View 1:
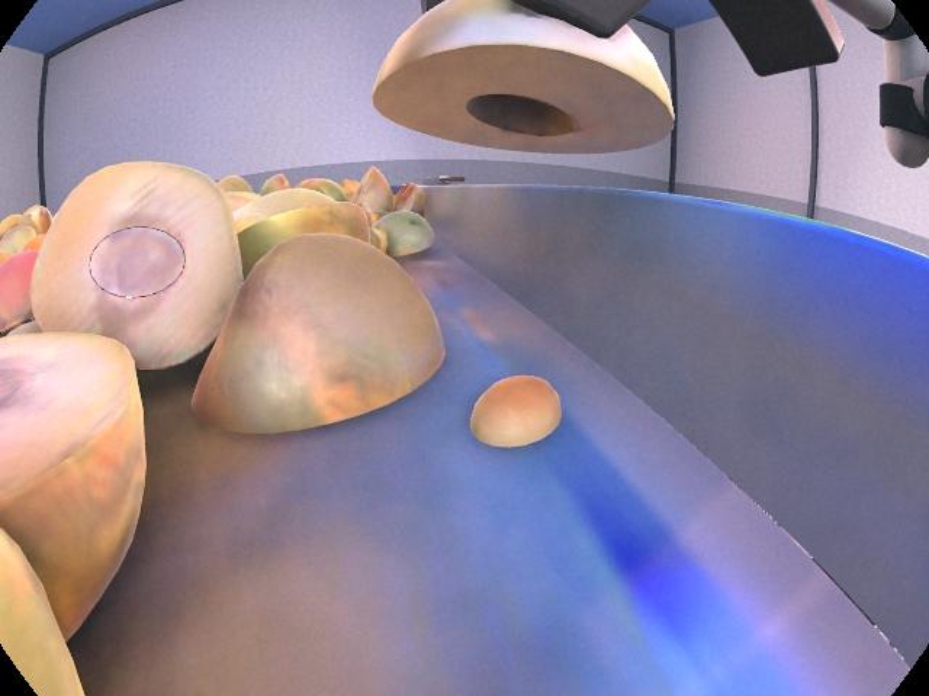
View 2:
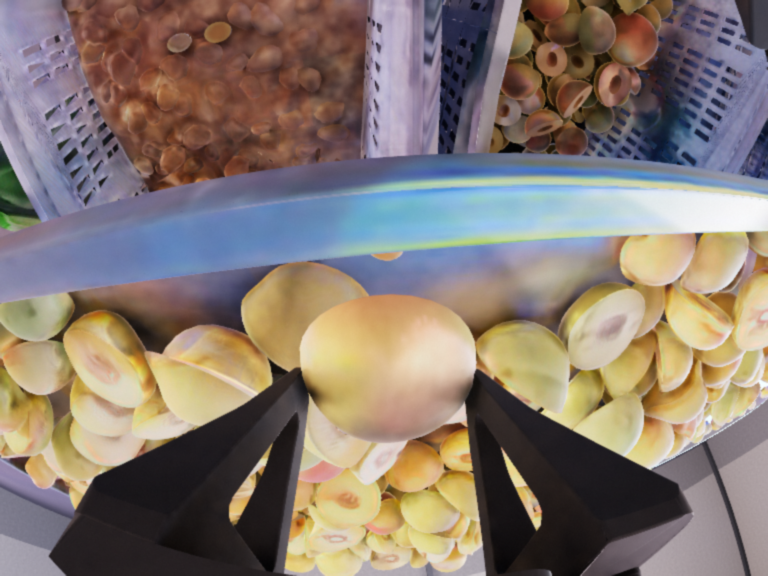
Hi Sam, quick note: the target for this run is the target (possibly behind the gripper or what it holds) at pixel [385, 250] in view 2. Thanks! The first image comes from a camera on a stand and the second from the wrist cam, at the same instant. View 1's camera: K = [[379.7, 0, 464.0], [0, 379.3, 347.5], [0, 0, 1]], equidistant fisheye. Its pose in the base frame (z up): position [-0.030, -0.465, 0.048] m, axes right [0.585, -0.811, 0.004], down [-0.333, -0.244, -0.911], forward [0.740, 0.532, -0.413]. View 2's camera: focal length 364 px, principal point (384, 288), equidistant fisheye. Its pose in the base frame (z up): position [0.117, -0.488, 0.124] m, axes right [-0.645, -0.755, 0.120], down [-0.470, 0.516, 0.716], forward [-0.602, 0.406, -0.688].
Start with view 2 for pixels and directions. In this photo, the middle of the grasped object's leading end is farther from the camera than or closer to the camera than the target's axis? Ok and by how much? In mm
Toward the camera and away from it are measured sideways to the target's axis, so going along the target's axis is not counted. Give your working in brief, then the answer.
View 2: leading end at (388, 360), target at (385, 250)
View 1: leading end at (522, 117), target at (520, 383)
Let g be the gap along the axis, d the offset away from view 2's camera, and s the offset to the right in view 2
s ≈ -5.3 mm
In view 2 it looks 34.1 mm out along the axis: 0.65 g + 0.76 d + 0.02 s = 34.1
In view 1 it looks 48.8 mm out along the axis: 0.87 g - 0.25 d - 0.42 s = 48.8
Solving: g = 53.4 mm, d = -0.6 mm
Answer: closer, 0.6 mm

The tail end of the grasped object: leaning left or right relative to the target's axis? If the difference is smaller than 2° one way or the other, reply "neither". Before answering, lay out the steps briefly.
Leading end at (388, 360)
20 mm back along its center line: (389, 414)
If it were straight, that would be at (397, 417)
The difference has a component of 7.8 px left
At about 3.52 px/mm, that's 7.8 / 3.52 = 2.2 mm
Its tail end leans asin(2.2 / 20) = 6° that way, so its leading end points right
Answer: left

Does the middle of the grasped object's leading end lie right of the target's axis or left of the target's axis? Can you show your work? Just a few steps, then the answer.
Leading end at (388, 360), target at (385, 250)
Gap along the axis ≈ 53.3 mm
Pushed straight on, it lands at (372, 251)
Its miss has a component of 12.7 px left
Scale that way ≈ 2.41 px/mm
Offset = 12.7 / 2.41 = 5.3 mm
Answer: left

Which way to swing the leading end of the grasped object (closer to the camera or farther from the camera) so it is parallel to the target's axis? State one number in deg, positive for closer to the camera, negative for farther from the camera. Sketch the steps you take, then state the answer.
If it were straight, the grasped object would be seen about 58° from end-on
It's seen about 51° from end-on
Its tail end leans 58 - 51 = 7° closer to the camera, so its leading end points farther from the camera
Answer: 7

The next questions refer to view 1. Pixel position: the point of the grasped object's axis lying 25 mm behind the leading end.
(528, 13)

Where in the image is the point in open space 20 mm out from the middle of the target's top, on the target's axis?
(527, 290)

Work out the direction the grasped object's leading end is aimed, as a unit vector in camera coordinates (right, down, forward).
[-0.08, 0.96, 0.27]

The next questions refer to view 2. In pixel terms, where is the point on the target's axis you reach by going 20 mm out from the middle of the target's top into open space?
(391, 284)

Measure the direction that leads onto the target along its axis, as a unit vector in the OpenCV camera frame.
[-0.12, -0.72, 0.69]

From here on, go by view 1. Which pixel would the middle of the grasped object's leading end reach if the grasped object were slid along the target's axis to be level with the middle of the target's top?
(512, 371)

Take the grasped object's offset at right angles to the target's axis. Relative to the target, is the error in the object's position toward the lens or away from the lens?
Away from the lens

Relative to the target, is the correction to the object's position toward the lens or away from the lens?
Toward the lens
